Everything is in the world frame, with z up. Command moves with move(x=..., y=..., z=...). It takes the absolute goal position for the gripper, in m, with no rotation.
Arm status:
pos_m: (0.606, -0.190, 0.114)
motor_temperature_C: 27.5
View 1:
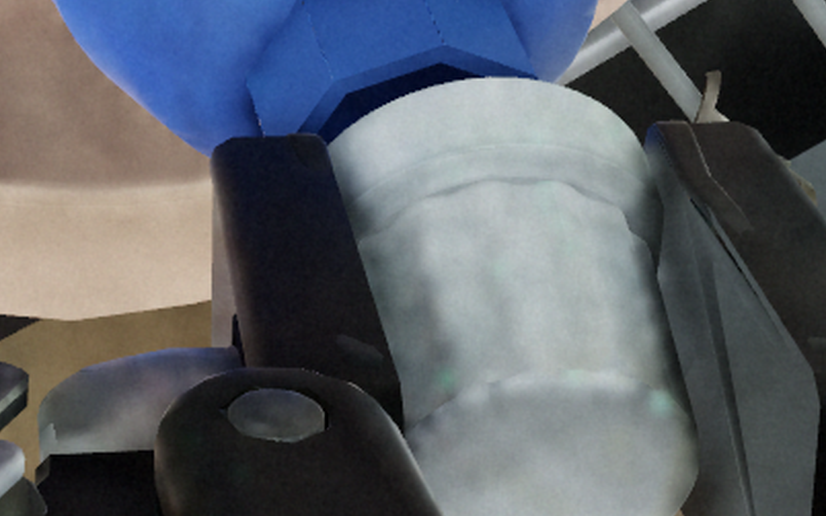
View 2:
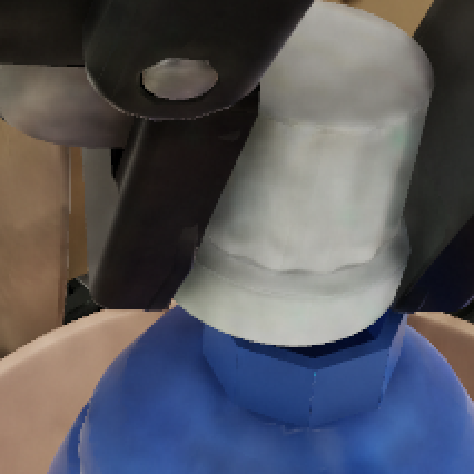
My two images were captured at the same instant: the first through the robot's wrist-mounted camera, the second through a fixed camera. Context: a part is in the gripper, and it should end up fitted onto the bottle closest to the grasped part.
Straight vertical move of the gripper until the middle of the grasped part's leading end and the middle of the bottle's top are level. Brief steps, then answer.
Now at (0.606, -0.190, 0.114)
Move by (0.000, 0.000, -0.002)
x: 0.606 + 0.000 = 0.606
y: -0.190 + 0.000 = -0.190
z: 0.114 - 0.002 = 0.112
Answer: move(x=0.606, y=-0.190, z=0.112)
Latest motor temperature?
27.5 C
